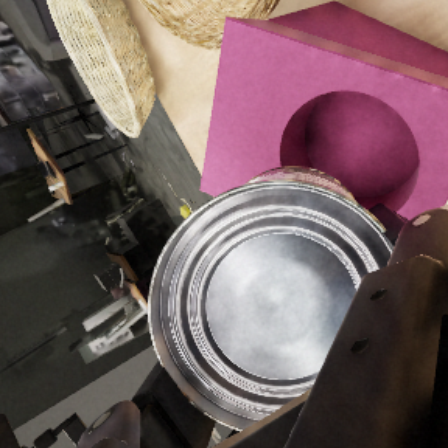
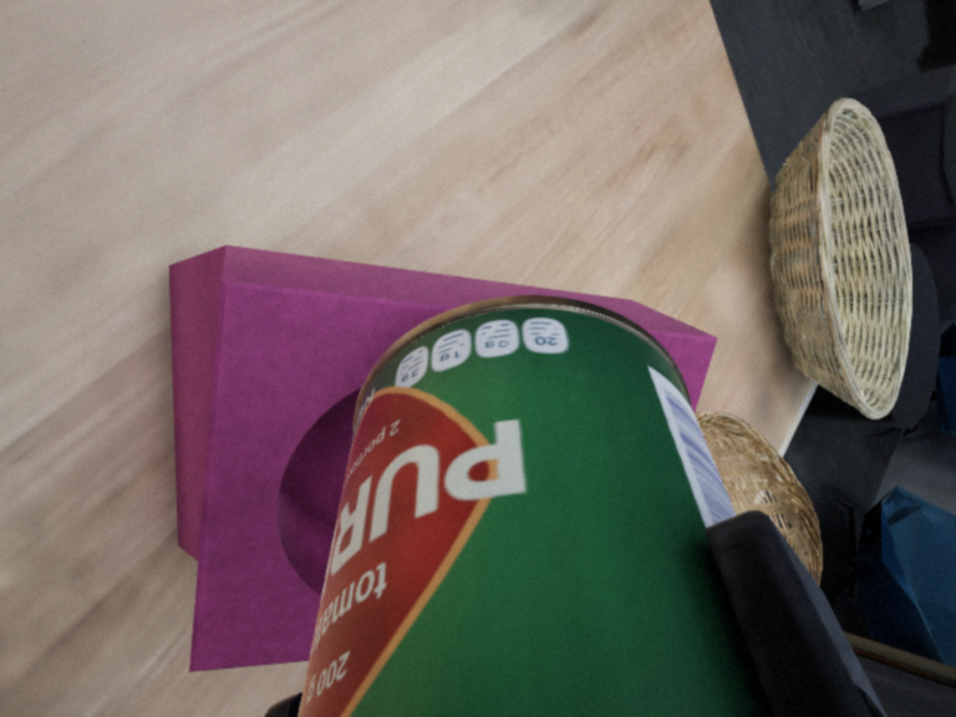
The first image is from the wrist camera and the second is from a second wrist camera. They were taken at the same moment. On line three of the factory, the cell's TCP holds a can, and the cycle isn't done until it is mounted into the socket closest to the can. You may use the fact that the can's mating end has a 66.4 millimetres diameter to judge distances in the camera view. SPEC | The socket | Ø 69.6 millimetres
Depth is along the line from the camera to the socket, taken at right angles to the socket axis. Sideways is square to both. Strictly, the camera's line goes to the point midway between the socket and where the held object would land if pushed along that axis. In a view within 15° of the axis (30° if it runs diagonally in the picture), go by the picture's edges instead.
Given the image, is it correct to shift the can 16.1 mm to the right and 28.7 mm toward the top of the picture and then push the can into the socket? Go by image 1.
Not yet. Swing the can's tail end 19° to the left and 17° toward the bottom of the picture, pivoting on its leading end. Then make that move, and guide it straight in.
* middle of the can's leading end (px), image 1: (293, 237)
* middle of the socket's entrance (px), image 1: (345, 162)
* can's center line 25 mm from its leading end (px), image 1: (291, 253)
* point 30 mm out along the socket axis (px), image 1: (327, 185)
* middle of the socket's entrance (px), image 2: (421, 499)
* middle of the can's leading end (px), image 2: (520, 433)
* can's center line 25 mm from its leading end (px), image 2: (530, 537)
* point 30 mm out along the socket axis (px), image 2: (457, 573)
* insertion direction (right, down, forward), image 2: [-0.33, -0.32, 0.89]
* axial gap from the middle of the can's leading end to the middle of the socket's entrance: 29.2 mm
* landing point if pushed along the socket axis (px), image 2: (474, 382)
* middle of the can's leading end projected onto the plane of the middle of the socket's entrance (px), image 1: (313, 210)
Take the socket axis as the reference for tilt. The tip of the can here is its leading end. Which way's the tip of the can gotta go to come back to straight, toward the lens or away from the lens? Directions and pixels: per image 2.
Away
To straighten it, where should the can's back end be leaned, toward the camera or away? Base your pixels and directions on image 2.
It should be leaned toward the camera.
